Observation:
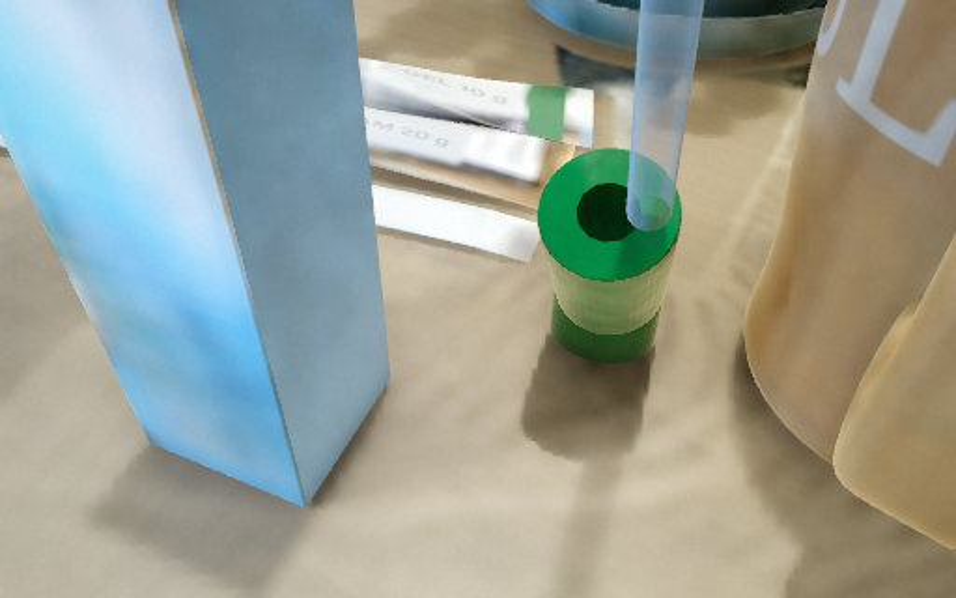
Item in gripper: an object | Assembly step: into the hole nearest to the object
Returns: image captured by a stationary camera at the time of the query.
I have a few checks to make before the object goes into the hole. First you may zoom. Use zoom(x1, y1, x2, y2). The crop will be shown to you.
zoom(520, 50, 770, 300)
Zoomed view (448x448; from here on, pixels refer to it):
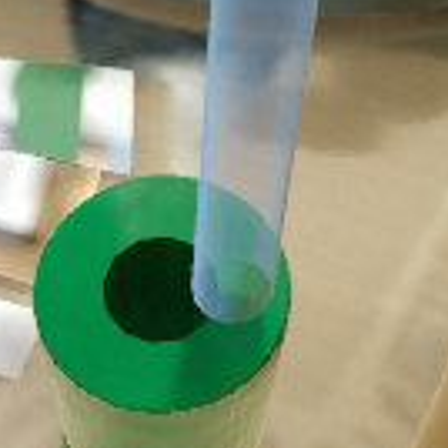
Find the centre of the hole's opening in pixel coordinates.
[160, 289]
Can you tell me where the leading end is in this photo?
[232, 290]
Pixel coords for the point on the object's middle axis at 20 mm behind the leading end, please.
[247, 154]
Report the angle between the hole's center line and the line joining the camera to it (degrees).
22
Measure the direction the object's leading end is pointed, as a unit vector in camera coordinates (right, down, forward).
[0.12, 0.49, 0.86]
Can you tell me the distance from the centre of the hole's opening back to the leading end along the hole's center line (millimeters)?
3.9
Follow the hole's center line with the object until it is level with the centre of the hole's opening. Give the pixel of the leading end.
[230, 305]
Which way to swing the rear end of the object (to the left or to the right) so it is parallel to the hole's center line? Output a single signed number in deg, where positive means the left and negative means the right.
1
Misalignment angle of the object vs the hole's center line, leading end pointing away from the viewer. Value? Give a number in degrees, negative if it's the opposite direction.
-14
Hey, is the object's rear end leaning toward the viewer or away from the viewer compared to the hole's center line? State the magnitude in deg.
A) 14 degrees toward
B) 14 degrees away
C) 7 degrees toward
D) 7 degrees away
B
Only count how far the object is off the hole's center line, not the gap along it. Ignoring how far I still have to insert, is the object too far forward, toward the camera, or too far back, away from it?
It's too far forward.
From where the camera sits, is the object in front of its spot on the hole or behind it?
in front
